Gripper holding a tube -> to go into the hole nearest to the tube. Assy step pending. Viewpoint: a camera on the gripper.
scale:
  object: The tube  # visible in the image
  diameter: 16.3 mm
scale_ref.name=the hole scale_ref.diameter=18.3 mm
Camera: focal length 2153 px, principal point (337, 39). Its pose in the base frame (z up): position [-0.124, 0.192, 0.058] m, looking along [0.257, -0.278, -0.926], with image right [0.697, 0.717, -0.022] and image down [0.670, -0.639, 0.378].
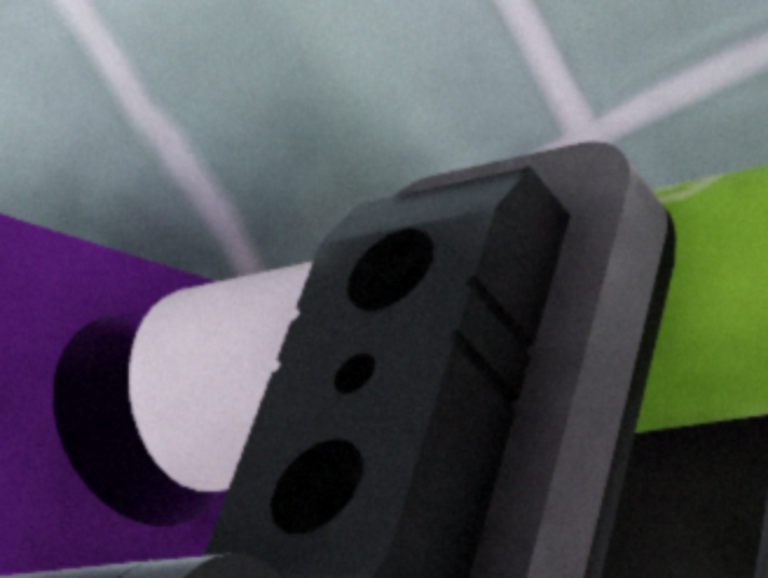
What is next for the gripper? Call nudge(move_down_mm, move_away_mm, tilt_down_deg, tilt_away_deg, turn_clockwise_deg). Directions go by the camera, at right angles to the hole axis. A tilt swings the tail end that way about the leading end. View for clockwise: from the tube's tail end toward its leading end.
nudge(0.0, 0.0, -14, -3, 0)
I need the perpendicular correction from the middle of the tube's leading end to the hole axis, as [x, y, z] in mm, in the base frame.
[0.1, 0.0, 0.0]
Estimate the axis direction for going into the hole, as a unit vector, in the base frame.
[0.00, -0.92, -0.39]
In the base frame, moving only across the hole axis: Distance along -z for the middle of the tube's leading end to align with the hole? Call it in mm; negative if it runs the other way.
0.0
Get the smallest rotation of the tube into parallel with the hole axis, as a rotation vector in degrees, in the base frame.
[-4, -6, 13]
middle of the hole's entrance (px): (144, 418)
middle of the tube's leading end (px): (193, 390)
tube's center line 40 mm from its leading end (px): (614, 316)
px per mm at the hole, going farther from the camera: 9.0
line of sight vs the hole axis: 42°
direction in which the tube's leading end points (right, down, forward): [-0.78, 0.23, 0.58]
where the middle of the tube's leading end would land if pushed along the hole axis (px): (144, 418)
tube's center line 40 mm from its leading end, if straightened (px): (542, 195)
